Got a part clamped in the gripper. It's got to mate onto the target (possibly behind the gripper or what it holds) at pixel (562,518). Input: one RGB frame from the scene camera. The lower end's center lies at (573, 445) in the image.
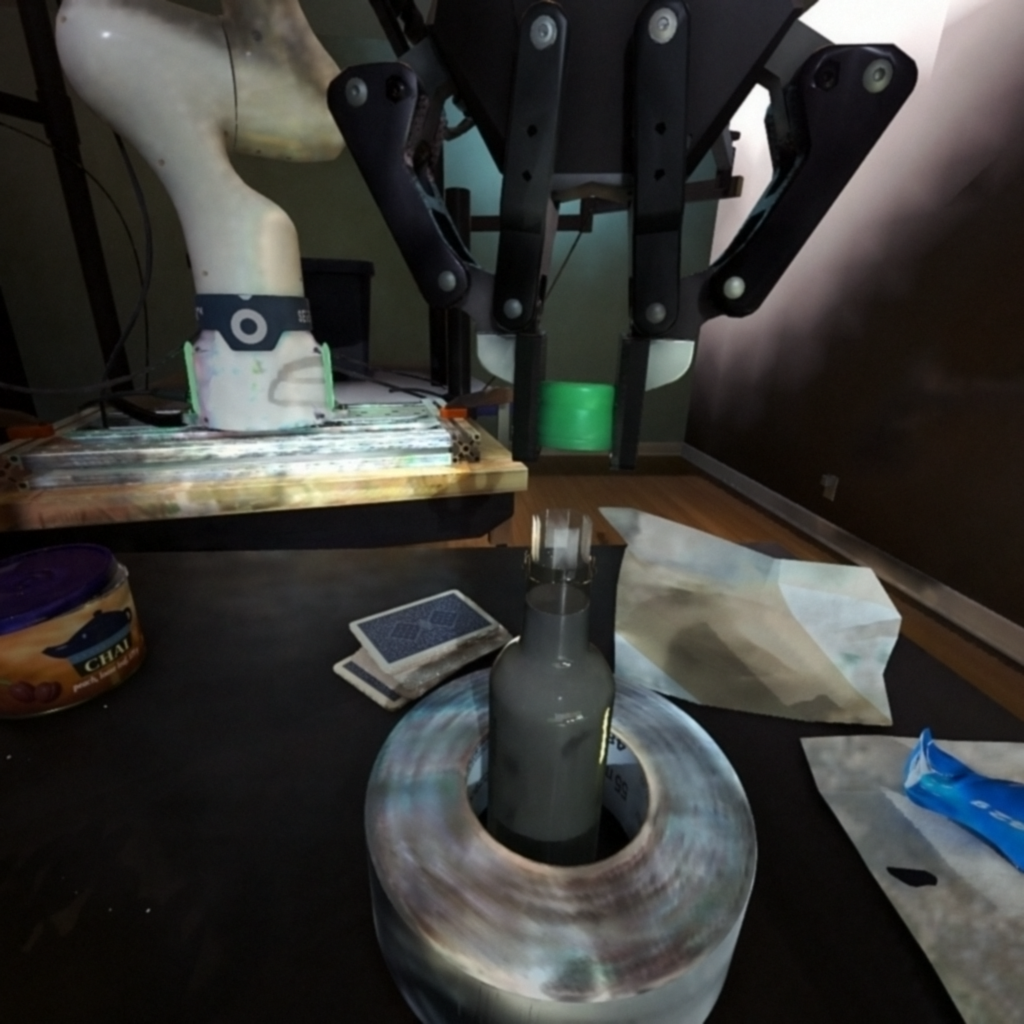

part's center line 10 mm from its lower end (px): (576, 412)
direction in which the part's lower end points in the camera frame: [-0.05, 0.97, 0.25]
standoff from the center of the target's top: 27.2 mm
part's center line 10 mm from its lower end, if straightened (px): (576, 412)
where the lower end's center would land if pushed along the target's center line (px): (568, 526)
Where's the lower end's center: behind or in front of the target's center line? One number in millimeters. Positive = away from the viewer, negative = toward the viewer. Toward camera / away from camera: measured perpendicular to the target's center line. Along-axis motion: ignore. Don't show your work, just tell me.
-6.3
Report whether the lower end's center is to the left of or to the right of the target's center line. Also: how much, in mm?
2.1 mm right
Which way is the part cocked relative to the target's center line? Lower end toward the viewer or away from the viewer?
toward
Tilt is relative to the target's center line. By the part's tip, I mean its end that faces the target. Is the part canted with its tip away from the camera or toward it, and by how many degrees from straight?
Tip toward the camera, 6°
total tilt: 7°
